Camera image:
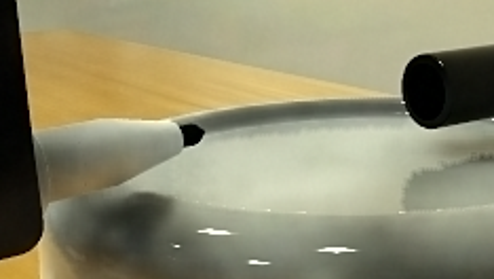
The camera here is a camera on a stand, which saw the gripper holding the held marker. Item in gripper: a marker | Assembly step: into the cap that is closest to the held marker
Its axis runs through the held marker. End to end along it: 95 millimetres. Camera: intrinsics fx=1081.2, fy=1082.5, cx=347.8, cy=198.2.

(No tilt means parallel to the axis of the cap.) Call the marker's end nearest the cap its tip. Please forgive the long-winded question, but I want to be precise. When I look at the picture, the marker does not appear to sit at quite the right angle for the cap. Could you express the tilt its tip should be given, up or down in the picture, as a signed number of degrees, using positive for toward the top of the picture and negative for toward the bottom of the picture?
-2°
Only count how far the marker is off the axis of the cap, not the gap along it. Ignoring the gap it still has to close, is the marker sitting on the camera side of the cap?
Yes
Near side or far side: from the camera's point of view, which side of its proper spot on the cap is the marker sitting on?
Near side
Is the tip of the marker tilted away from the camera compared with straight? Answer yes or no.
yes
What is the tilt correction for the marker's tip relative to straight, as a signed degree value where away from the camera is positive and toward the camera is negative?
-3°
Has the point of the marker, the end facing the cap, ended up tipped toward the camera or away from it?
Away from it
